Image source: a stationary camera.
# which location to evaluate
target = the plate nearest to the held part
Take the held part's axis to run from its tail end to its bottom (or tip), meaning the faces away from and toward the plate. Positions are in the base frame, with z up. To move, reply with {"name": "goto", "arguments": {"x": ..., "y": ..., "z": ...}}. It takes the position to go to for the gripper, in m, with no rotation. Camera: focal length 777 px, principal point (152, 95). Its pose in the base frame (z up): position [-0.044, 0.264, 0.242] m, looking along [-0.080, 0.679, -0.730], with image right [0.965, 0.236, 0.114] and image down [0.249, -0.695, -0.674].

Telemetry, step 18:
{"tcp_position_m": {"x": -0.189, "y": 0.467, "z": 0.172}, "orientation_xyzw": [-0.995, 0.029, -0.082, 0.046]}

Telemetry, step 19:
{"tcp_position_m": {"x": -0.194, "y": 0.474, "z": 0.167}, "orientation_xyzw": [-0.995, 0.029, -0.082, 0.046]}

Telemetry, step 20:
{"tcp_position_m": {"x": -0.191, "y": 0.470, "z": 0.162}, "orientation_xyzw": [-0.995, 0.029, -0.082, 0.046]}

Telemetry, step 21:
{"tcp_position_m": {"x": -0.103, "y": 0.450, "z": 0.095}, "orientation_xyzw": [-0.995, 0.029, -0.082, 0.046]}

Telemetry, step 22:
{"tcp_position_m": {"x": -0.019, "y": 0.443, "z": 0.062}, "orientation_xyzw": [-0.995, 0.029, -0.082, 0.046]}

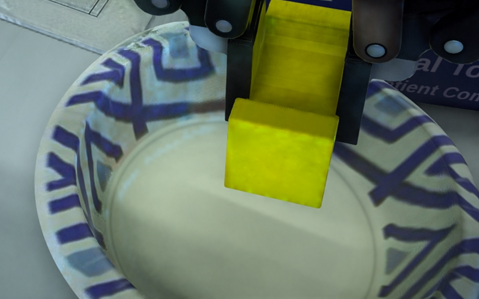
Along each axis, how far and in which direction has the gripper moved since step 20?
{"x": 0.172, "y": -0.027, "z": -0.100}

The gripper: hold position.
{"name": "goto", "arguments": {"x": -0.019, "y": 0.443, "z": 0.062}}

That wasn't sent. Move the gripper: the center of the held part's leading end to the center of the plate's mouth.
{"name": "goto", "arguments": {"x": -0.022, "y": 0.439, "z": 0.045}}
